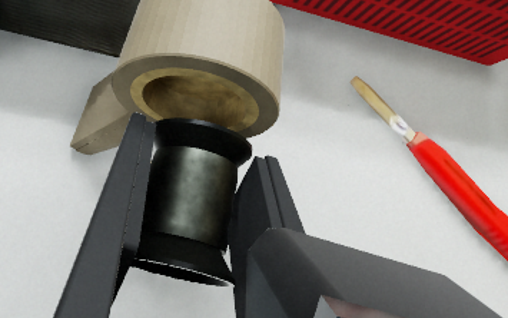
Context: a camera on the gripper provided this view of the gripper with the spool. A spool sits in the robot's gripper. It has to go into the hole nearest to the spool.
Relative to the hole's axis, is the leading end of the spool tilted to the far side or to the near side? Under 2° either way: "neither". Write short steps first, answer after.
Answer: If it were straight, the spool would be seen about 67° from end-on
It's seen about 70° from end-on
Its rear end leans 70 - 67 = 3° to the far side, so its leading end points to the near side
Answer: near side
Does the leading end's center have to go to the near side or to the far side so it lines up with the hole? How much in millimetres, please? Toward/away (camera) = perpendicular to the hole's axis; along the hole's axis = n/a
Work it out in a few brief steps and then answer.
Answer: Leading end at x=200, y=141, hole at x=193, y=104
Gap along the axis ≈ 8.6 mm
Pushed straight in, it lands at x=205, y=115
Its miss has a component of 7.9 px to the far side
Scale that way ≈ 1.51 px/mm
Offset = 7.9 / 1.51 = 5.2 mm
Answer: 5.2 mm to the near side
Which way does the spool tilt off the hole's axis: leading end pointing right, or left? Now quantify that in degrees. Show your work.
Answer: Leading end at x=200, y=141
30 mm back along its center line: x=176, y=254
If it were straight, that would be at x=179, y=254
The difference has a component of 2.2 px left
At about 3.97 px/mm, that's 2.2 / 3.97 = 0.6 mm
Its rear end leans asin(0.6 / 30) = 1° that way, so its leading end points right
Answer: 1° right
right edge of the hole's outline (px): x=245, y=115
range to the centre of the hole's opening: 12.7 cm
